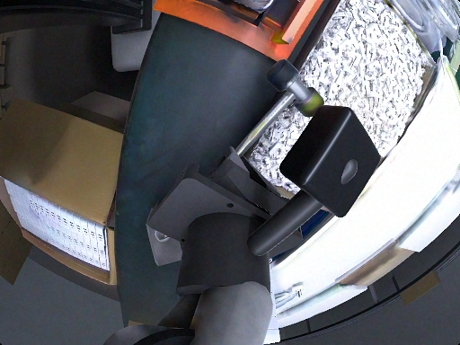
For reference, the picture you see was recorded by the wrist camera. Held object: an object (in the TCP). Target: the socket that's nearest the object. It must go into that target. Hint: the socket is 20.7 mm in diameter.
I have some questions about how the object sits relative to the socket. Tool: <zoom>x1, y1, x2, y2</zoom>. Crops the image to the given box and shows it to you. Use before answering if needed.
<zoom>120, 180, 220, 280</zoom>
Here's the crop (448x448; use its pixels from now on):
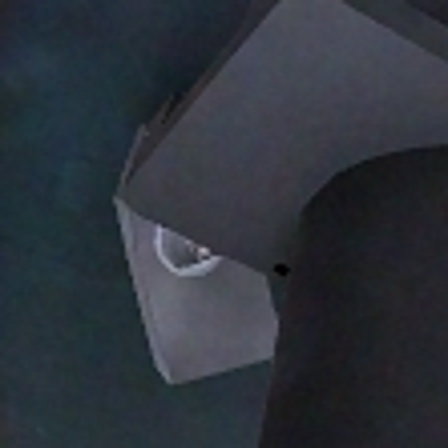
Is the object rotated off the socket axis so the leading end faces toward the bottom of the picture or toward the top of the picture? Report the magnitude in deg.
Can't tell exactly from this view: probably between 14° up and 62° down. A closer look or another angle would help.
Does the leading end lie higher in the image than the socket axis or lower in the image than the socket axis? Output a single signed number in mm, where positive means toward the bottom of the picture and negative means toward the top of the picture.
1
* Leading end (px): (200, 247)
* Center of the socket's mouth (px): (190, 241)
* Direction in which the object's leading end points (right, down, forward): [-0.63, 0.67, 0.40]
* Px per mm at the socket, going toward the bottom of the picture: 2.9
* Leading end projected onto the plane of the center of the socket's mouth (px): (190, 243)
